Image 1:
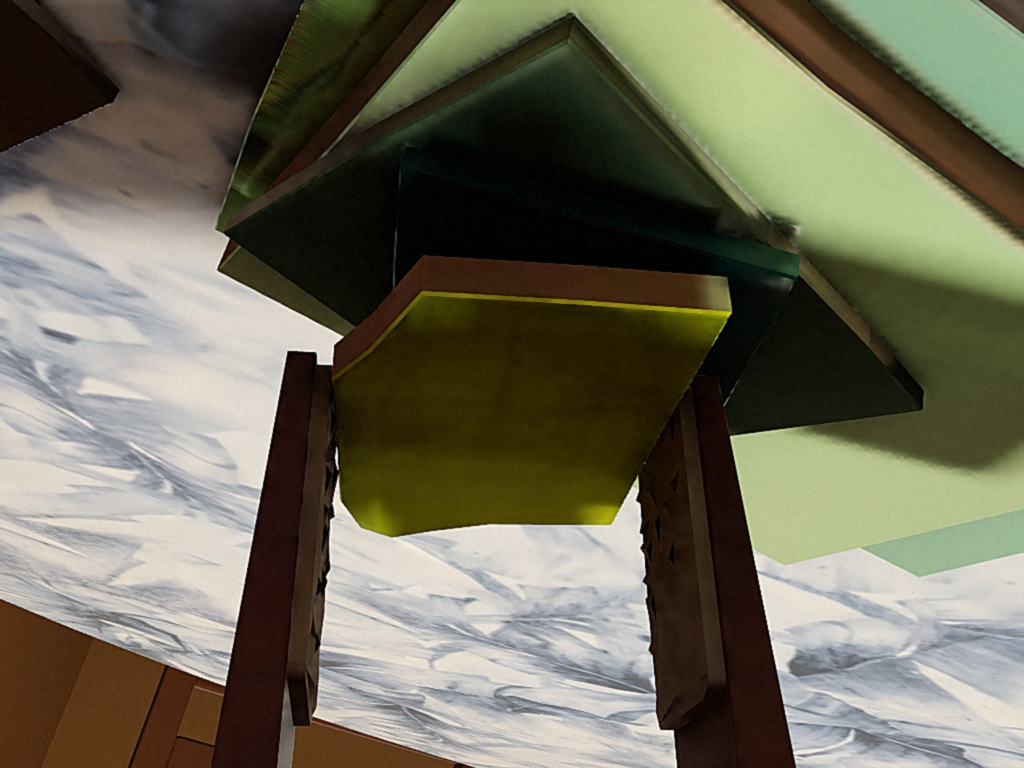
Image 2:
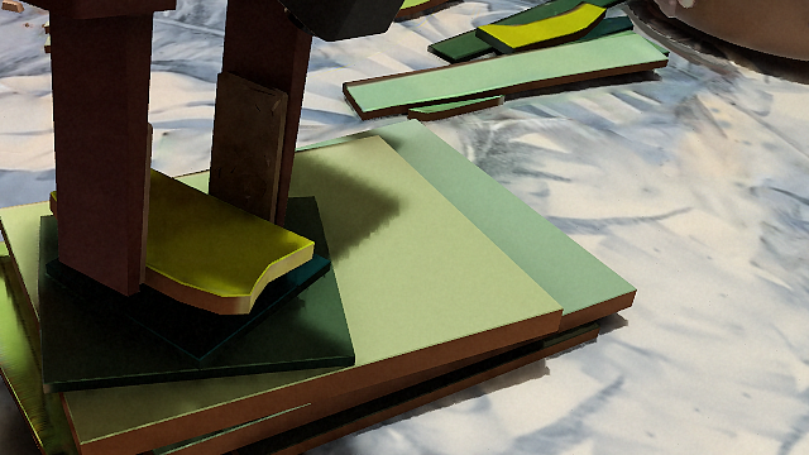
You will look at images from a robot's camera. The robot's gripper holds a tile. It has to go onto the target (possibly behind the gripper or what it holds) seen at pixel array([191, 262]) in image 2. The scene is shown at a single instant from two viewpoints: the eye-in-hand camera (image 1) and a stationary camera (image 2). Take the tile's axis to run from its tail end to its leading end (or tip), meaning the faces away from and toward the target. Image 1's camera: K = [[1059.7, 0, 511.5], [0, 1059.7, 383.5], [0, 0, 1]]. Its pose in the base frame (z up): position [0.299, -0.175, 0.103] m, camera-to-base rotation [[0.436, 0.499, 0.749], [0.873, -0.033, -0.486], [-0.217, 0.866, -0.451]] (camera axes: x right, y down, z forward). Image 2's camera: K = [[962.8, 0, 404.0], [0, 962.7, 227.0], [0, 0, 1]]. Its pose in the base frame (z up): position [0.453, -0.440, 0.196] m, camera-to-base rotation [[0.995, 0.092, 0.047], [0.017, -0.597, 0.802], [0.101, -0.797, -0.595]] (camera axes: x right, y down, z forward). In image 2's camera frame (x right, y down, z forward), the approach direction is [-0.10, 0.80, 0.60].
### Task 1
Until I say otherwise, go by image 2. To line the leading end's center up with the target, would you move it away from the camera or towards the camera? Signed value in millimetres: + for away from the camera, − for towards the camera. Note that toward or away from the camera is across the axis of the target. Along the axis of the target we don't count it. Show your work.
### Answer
Image 2: leading end at (179, 244), target at (191, 262)
Image 1: leading end at (496, 413), target at (571, 337)
Let g be the gap along the axis, d the offset away from image 2's camera, and s the offset to the right in image 2
s ≈ -3.0 mm
In image 2 it looks 4.7 mm out along the axis: 0.78 g + 0.63 d = 4.7
In image 1 it looks 12.2 mm out along the axis: 0.87 g - 0.34 d + 0.37 s = 12.2
Solving: g = 12.3 mm, d = -7.7 mm
Final answer: +7.7

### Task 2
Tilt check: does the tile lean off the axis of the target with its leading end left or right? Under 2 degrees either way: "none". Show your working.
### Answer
Leading end at (179, 244)
10 mm back along its center line: (182, 208)
If it were straight, that would be at (177, 212)
The difference has a component of 4.9 px right
At about 4.13 px/mm, that's 4.9 / 4.13 = 1.2 mm
Its tail end leans asin(1.2 / 10) = 7° that way, so its leading end points left
Final answer: Left

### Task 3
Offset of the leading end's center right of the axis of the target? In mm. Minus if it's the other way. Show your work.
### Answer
Leading end at (179, 244), target at (191, 262)
Gap along the axis ≈ 12.3 mm
Pushed straight on, it lands at (180, 281)
Its miss has a component of 11.5 px left
Scale that way ≈ 3.87 px/mm
Offset = 11.5 / 3.87 = 3.0 mm
Final answer: -3.0

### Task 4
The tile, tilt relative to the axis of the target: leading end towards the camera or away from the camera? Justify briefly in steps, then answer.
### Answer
If it were straight, the tile would be seen about 52° from end-on
It's seen about 64° from end-on
Its tail end leans 64 - 52 = 12° away from the camera, so its leading end points towards the camera
Final answer: Towards
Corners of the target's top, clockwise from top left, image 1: (394, 167), (827, 279), (695, 458), (387, 379)
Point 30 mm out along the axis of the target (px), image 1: (525, 540)
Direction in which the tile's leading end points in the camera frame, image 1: [-0.02, -0.87, 0.50]
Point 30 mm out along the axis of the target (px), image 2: (187, 169)
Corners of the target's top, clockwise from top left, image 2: (43, 264), (185, 182), (331, 260), (198, 362)
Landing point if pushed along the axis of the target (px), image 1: (515, 336)
